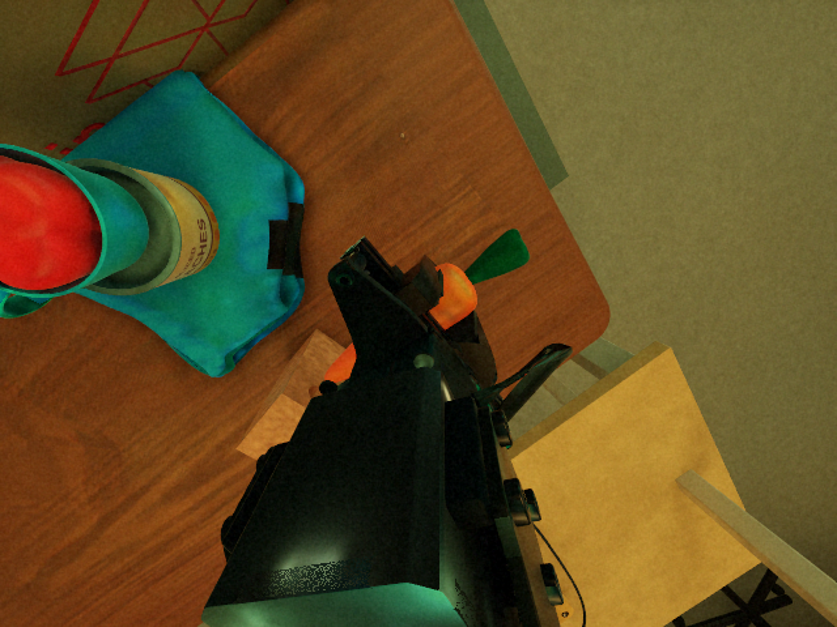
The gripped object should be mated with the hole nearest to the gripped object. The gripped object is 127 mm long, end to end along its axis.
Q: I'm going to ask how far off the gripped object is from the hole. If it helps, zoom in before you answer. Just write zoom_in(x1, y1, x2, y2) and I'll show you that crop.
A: zoom_in(230, 320, 370, 460)
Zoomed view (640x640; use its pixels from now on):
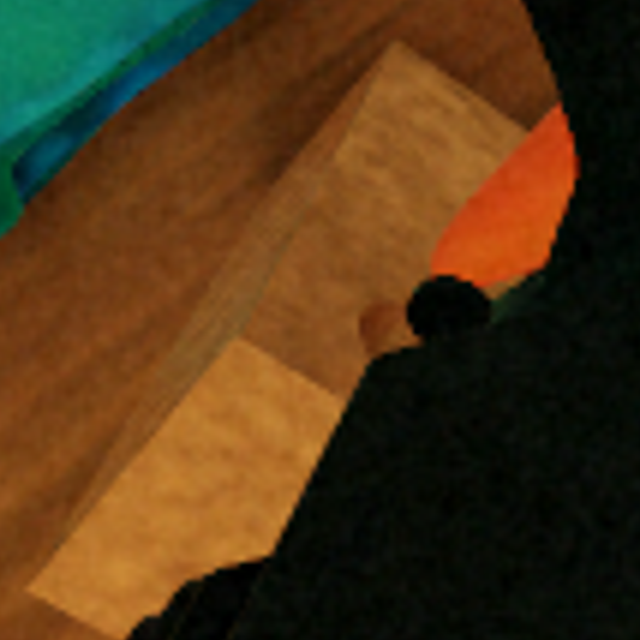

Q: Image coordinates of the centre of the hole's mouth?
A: x=426, y=358

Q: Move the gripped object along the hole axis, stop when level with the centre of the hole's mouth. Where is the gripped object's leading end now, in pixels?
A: x=398, y=324

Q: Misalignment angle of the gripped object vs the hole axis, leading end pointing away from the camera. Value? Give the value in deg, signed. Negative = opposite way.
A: 6

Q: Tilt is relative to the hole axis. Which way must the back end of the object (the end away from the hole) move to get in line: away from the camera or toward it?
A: Away from the camera

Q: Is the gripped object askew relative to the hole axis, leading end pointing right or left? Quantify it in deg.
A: left, 13°

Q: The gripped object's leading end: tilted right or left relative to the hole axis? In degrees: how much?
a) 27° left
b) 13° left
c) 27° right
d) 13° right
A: b

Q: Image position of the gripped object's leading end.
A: x=439, y=276

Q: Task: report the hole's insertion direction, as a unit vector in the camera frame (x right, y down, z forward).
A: [-0.65, 0.75, 0.12]

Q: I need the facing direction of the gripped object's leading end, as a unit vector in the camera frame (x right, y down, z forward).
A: [-0.80, 0.57, 0.20]

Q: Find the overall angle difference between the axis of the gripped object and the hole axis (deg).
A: 14°

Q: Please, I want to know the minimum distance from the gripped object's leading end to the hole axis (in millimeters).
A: 5.6 mm
